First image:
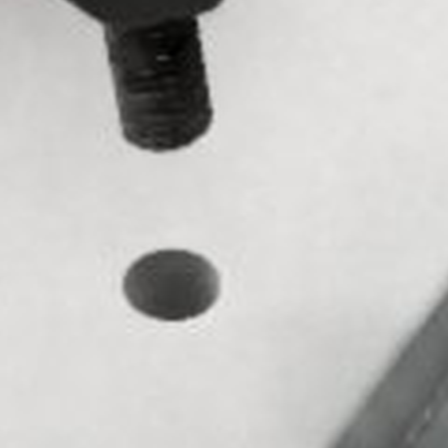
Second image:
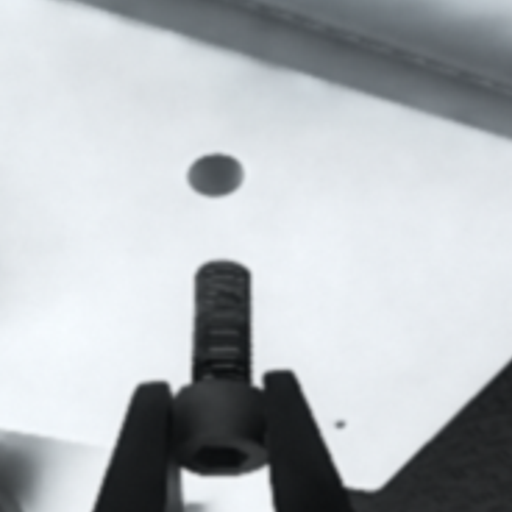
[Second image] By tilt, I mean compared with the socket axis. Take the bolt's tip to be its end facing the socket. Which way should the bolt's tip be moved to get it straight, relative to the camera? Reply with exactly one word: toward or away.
away
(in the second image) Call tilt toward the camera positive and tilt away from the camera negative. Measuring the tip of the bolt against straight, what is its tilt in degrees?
+7°
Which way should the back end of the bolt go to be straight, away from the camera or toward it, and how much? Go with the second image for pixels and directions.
Toward the camera, 7 degrees.
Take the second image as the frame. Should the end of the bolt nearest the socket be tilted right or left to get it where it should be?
left
